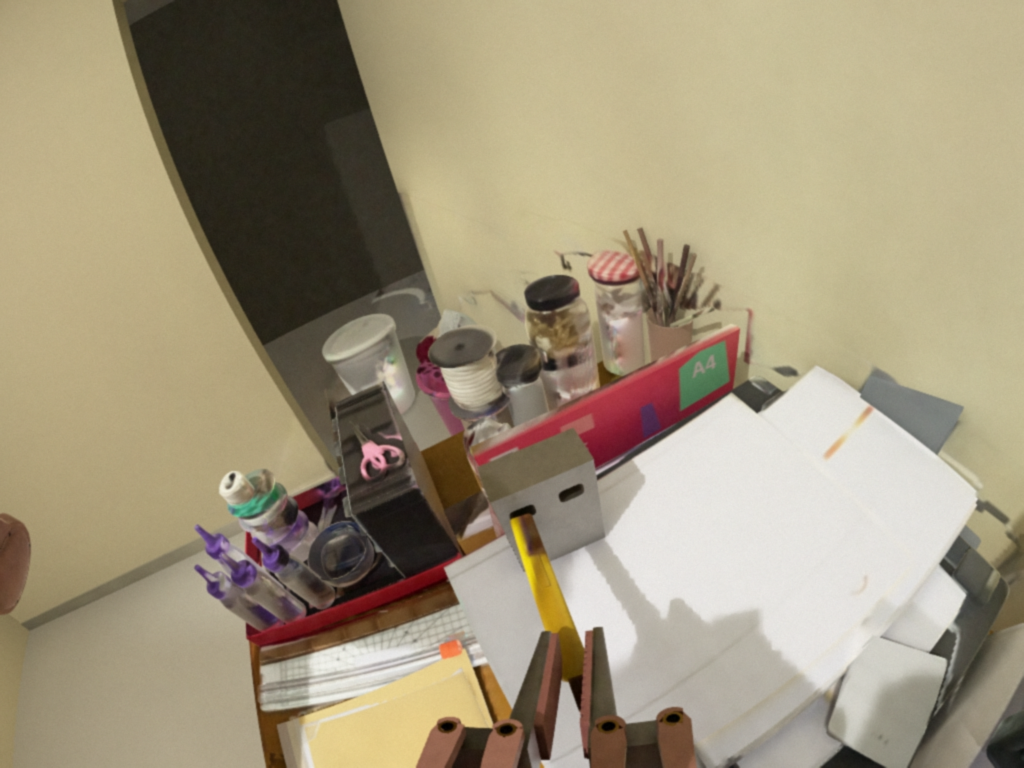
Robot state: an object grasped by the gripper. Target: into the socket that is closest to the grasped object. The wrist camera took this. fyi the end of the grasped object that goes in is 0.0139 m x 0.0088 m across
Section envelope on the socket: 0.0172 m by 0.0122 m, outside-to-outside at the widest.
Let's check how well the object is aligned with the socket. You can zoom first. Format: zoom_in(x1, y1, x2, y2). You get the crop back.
zoom_in(460, 460, 580, 580)
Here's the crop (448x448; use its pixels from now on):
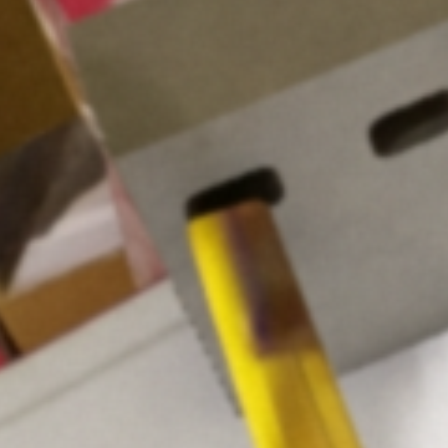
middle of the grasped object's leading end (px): [228, 220]
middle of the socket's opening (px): [234, 200]
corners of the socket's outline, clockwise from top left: [178, 200], [274, 160], [288, 200], [196, 238]
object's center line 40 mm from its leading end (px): [289, 394]
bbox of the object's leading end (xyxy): [188, 195, 267, 245]
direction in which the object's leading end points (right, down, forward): [-0.20, -0.38, 0.90]
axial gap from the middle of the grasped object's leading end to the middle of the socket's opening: 9.4 mm
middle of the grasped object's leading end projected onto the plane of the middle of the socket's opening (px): [210, 178]
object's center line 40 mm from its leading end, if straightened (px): [313, 419]

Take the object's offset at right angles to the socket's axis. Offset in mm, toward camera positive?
8.4 mm

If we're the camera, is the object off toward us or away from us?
toward us

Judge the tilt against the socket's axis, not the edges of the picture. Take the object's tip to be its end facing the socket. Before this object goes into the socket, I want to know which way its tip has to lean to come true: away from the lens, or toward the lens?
Toward the lens

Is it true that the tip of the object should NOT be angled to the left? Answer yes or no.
no

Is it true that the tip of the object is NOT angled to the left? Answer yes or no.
yes

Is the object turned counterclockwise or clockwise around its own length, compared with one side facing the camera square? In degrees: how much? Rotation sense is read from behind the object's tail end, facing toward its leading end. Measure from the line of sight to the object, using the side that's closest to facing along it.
clockwise, 1.4 degrees
